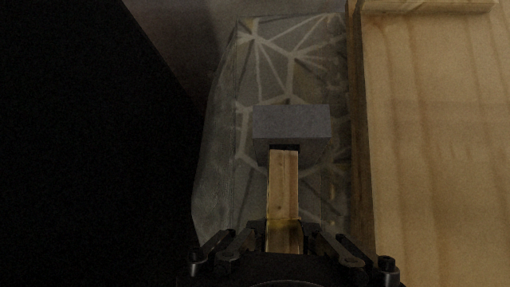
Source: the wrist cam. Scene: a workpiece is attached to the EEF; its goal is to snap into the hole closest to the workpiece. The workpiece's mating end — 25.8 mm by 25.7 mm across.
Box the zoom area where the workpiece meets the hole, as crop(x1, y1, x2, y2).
crop(200, 100, 370, 270)
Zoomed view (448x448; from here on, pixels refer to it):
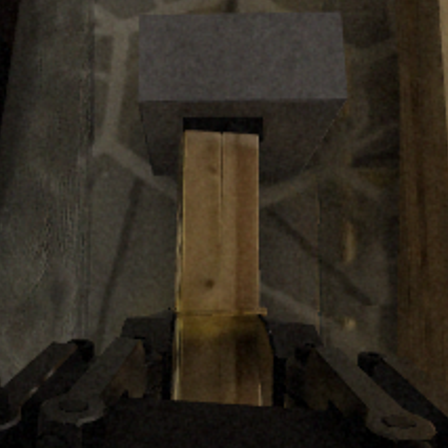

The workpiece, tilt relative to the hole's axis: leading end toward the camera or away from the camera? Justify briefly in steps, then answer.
If it were straight, the workpiece would be seen about 75° from end-on
It's seen about 72° from end-on
Its rear end leans 75 - 72 = 3° toward the camera, so its leading end points away from the camera
So: away

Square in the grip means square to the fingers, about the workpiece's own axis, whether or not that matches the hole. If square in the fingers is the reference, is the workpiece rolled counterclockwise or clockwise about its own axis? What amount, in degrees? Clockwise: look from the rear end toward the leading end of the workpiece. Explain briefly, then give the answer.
Across its leading end, its midline runs from (178,141) to (256,146)
Square in the fingers, that would run from (178,143) to (257,144)
So it's rolled about 9° clockwise
So: clockwise, 9°

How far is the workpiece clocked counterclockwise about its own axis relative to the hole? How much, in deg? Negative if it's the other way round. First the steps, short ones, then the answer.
Across its leading end, its midline runs from (178,141) to (256,146)
Matched to the hole, that would run from (178,142) to (257,144)
So it's rolled about 8° clockwise
So: -8

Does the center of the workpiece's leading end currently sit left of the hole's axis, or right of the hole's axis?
left

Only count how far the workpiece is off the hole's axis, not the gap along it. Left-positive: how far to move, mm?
-1.6 mm

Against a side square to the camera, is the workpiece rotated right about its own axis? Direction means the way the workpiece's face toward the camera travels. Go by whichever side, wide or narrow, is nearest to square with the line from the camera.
yes
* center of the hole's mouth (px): (222,130)
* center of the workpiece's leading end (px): (217,143)
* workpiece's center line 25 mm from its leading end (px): (217,219)
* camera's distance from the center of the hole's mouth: 24.5 cm
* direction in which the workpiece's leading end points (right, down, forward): [0.04, -0.94, 0.34]
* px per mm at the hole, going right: 3.1
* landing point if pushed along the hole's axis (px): (217,133)
